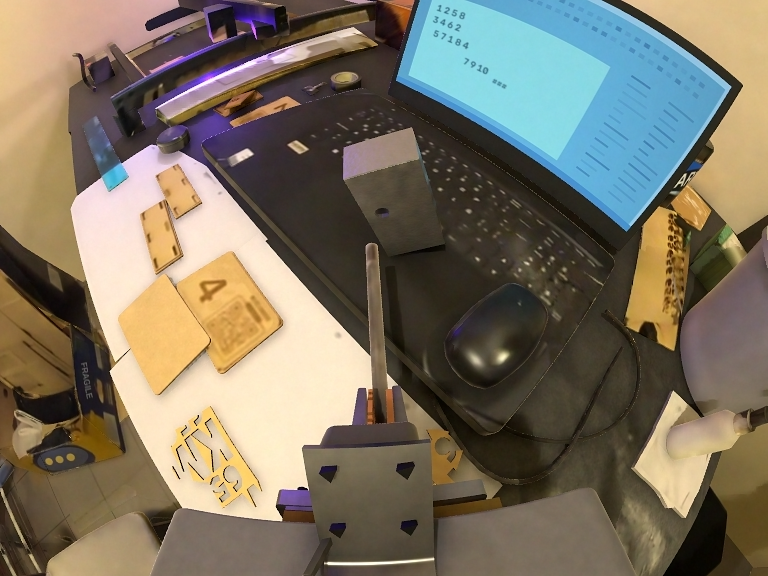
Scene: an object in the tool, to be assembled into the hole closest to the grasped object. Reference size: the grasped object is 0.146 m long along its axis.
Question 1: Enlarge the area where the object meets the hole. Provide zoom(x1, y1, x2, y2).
zoom(310, 200, 420, 310)
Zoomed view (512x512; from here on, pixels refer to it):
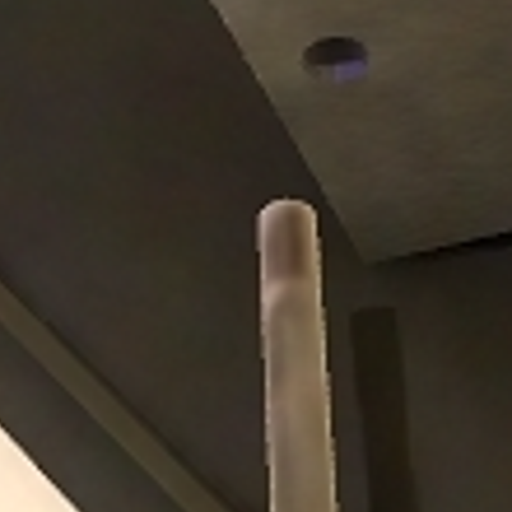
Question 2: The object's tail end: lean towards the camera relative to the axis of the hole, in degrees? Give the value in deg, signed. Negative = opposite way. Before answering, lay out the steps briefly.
Leading end at (287, 217)
30 mm back along its center line: (297, 393)
If it were straight, that would be at (299, 404)
The difference has a component of 10.5 px towards the camera
At about 3.7 px/mm, that's 10.5 / 3.7 = 2.8 mm
Its tail end leans asin(2.8 / 30) = 5° that way, so its leading end points away from the camera
So: 5
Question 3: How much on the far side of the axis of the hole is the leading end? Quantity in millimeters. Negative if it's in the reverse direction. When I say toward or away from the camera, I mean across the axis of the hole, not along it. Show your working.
Leading end at (287, 217), hole at (335, 59)
Gap along the axis ≈ 31.0 mm
Pushed straight in, it lands at (277, 53)
Its miss has a component of 11.3 px towards the camera
Scale that way ≈ 4.28 px/mm
Offset = 11.3 / 4.28 = 2.6 mm
So: -2.6
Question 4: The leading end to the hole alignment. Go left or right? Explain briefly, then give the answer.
Leading end at (287, 217), hole at (335, 59)
Gap along the axis ≈ 31.0 mm
Pushed straight in, it lands at (277, 53)
Its miss has a component of 57.6 px left
Scale that way ≈ 6.56 px/mm
Offset = 57.6 / 6.56 = 8.8 mm
So: Right
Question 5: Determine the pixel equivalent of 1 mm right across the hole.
6.5
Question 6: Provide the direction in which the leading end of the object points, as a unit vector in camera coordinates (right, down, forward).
[-0.06, -0.83, 0.55]
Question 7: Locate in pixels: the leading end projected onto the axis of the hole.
(349, 223)
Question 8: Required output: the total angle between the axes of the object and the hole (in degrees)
5
